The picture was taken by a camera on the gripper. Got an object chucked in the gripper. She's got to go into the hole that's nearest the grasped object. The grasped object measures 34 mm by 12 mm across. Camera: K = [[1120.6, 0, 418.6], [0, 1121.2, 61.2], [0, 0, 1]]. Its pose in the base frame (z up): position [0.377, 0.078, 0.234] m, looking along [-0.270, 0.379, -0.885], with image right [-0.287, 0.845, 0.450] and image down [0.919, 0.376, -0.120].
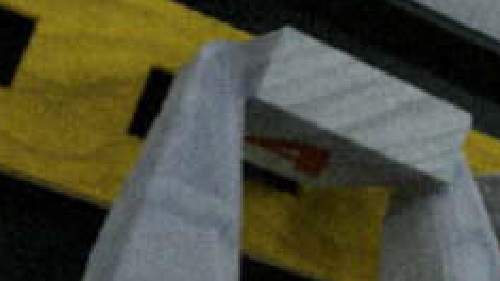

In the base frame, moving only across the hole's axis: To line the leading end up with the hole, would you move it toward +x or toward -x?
+x
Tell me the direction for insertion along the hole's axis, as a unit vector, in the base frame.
[0.00, 0.00, -1.00]
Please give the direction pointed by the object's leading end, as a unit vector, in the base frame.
[-0.01, -0.01, -1.00]
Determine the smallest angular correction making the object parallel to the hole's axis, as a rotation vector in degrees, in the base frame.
[1, -1, 0]
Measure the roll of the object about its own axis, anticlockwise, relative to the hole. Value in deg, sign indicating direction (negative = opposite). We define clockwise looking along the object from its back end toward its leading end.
-1.9
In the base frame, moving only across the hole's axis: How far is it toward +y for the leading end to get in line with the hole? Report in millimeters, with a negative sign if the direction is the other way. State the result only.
-2.5
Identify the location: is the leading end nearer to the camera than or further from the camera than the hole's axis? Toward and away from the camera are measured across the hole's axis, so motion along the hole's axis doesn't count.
further
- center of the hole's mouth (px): (226, 132)
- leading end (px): (247, 127)
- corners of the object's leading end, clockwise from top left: (179, 63), (334, 132), (313, 189), (154, 122)
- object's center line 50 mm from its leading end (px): (354, 110)
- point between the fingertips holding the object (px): (322, 114)
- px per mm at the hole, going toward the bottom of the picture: 5.2
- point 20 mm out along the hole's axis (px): (260, 125)
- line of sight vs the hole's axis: 17.5°
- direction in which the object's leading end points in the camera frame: [-0.46, 0.11, 0.88]
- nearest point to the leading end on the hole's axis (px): (233, 130)
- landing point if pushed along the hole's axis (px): (241, 129)
